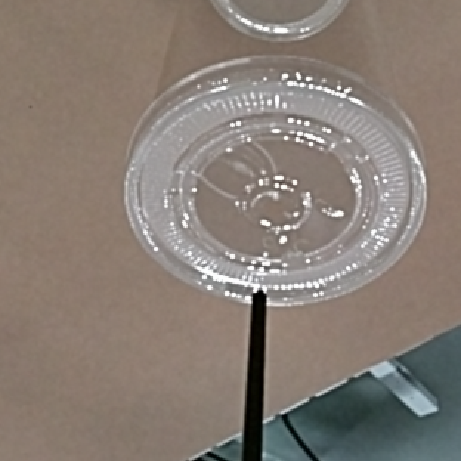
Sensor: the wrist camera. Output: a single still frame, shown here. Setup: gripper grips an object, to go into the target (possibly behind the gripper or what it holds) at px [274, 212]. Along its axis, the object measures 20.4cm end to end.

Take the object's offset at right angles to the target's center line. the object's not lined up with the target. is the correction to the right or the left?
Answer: to the right

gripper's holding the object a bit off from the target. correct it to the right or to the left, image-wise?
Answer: to the right

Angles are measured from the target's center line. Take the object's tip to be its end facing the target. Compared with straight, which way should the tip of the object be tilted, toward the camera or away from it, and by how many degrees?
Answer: Toward the camera, 21°

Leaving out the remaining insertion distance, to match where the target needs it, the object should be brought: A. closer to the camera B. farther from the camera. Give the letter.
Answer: A
